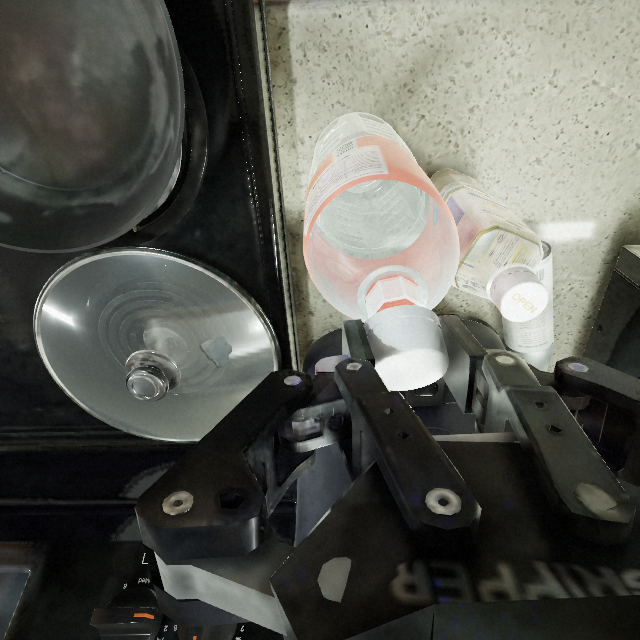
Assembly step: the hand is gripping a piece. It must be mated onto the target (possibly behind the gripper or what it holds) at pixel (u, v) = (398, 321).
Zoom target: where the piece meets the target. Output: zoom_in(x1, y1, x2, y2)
zoom_in(310, 250, 450, 390)
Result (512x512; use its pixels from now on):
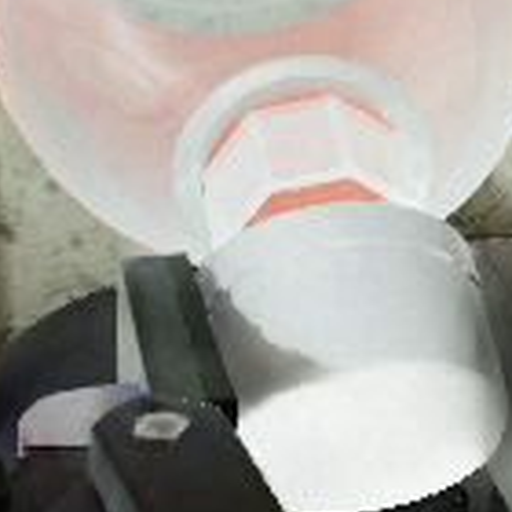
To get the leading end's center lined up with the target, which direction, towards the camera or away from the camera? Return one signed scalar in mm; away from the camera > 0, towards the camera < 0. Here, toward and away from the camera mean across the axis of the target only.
2.9
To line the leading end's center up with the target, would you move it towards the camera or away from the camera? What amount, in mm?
away, 2.9 mm
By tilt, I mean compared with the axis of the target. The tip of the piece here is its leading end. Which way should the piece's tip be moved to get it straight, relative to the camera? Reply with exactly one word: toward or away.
away
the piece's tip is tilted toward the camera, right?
yes
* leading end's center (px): [326, 287]
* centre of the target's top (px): [323, 263]
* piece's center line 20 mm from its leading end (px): [361, 448]
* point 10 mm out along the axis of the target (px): [335, 313]
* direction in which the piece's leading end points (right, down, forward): [-0.06, -0.80, 0.60]
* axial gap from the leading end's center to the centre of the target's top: 9.0 mm
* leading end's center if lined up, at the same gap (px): [334, 308]
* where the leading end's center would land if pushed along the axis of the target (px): [316, 243]
